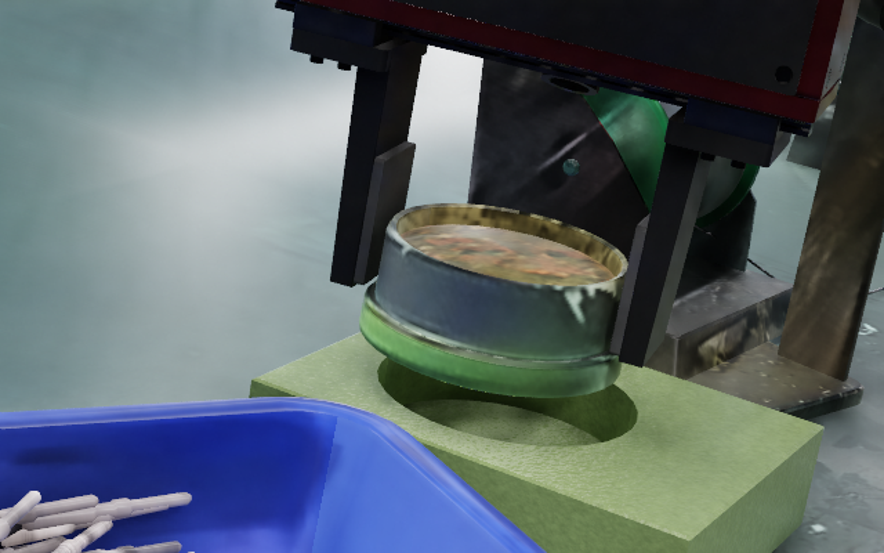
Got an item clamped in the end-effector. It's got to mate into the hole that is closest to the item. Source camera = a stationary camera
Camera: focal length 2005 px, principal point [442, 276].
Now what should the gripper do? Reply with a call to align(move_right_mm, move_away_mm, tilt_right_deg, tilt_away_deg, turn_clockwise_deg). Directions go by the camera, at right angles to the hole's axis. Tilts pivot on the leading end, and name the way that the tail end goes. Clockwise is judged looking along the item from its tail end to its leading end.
align(7.3, 5.5, -1, 0, 0)
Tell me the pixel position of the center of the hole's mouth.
[507, 391]
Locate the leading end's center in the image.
[489, 347]
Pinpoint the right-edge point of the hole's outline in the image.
[638, 415]
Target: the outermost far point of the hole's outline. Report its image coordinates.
[514, 347]
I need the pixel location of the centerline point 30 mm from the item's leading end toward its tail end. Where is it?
[509, 246]
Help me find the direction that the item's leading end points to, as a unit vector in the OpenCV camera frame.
[-0.17, 0.93, 0.31]
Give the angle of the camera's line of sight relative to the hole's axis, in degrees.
69 degrees
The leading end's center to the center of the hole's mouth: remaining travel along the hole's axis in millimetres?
13.8 mm
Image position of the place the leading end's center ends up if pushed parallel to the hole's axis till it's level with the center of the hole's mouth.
[481, 393]
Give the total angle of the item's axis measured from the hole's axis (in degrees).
1 degree
